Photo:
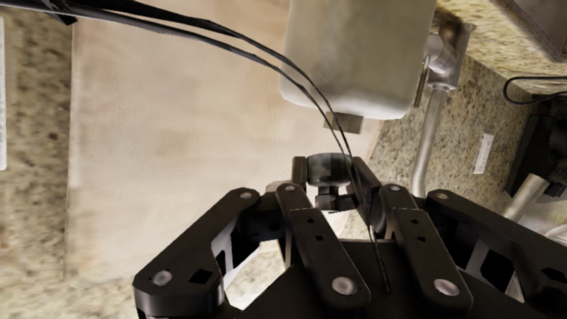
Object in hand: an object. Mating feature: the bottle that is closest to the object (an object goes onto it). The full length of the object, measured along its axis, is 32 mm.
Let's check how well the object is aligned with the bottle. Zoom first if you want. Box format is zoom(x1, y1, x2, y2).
zoom(240, 60, 390, 210)
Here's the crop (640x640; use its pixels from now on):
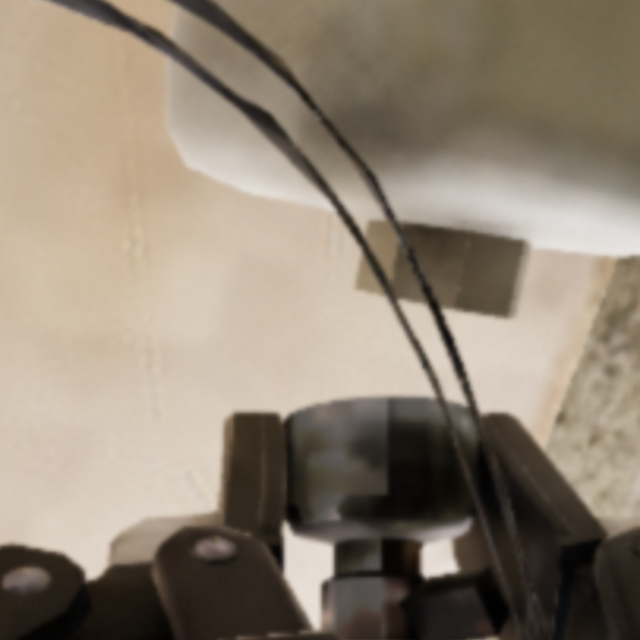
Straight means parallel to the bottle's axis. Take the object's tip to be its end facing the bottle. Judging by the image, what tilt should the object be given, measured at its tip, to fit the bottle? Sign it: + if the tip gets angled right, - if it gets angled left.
10.8°
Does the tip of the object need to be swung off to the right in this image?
Yes.
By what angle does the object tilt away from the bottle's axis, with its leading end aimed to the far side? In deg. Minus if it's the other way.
22.1
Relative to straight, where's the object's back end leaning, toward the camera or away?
It's leaning toward the camera.
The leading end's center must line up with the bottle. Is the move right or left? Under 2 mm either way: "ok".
Right
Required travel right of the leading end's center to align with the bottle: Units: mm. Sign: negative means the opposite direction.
3.9
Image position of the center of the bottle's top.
(434, 303)
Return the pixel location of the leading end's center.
(378, 417)
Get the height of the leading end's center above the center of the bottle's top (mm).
16.6 mm
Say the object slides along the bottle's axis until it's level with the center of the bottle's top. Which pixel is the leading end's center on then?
(404, 294)
